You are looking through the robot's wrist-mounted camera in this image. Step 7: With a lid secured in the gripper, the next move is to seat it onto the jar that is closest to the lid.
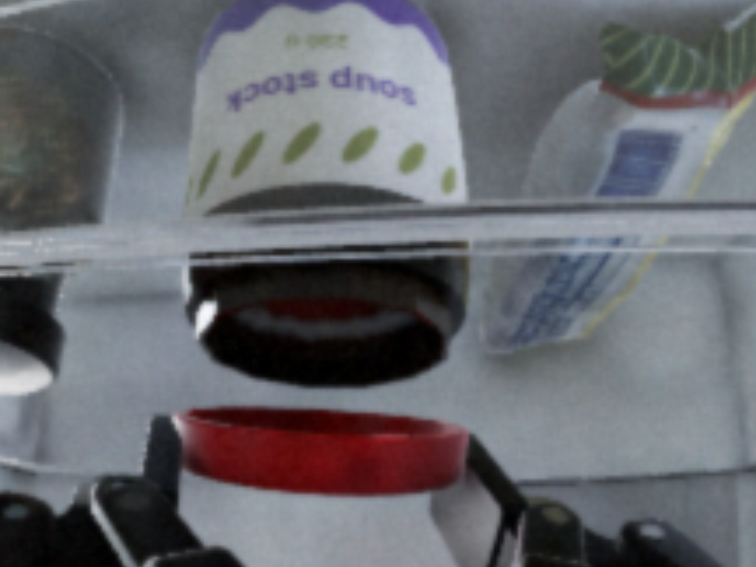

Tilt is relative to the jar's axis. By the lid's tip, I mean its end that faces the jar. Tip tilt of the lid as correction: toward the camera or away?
As correction, the tip should be tilted 20° away from the camera.
